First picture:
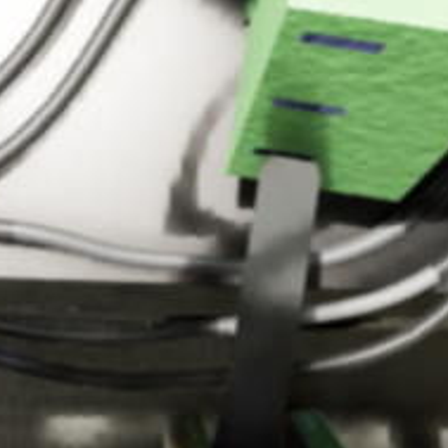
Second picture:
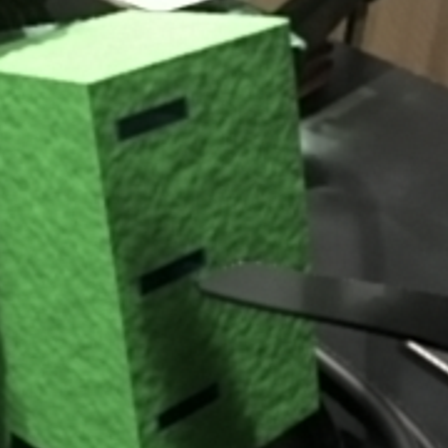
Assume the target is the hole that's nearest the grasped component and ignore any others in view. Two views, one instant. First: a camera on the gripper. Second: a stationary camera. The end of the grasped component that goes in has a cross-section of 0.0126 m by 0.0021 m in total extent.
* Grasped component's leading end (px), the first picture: (293, 159)
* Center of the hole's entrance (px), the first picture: (308, 107)
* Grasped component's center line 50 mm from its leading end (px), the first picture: (255, 389)
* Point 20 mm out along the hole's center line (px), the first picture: (294, 196)
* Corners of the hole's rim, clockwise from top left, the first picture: (278, 98), (343, 108), (338, 115), (275, 105)
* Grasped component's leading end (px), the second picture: (218, 274)
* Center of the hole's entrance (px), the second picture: (172, 271)
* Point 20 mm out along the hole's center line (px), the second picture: (259, 300)
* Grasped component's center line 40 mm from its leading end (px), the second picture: (429, 330)
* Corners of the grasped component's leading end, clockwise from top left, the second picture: (190, 282), (243, 259), (244, 266), (191, 289)
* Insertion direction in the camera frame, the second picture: [-0.58, -0.12, 0.81]
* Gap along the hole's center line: 14 mm
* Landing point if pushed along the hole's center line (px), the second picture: (160, 255)
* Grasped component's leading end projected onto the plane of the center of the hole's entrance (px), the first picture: (302, 97)
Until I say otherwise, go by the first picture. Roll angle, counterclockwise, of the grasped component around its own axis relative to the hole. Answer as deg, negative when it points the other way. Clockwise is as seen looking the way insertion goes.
-2
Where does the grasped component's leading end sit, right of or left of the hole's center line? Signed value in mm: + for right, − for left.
-2
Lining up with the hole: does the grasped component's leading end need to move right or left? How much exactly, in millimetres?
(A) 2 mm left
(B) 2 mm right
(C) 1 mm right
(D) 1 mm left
B
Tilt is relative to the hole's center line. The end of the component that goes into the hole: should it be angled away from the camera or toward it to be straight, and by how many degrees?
Toward the camera, 3°
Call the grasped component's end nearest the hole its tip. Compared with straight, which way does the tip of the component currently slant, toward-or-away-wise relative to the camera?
Away from the camera
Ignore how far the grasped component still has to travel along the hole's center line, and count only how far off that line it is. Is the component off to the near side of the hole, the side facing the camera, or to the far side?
near
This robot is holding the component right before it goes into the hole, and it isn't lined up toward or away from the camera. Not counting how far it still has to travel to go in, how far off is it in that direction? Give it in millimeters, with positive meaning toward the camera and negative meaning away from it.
+4 mm
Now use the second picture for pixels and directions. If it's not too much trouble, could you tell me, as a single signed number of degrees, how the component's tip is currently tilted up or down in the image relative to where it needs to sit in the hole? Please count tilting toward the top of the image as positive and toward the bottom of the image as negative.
-2°
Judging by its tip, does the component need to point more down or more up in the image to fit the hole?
up
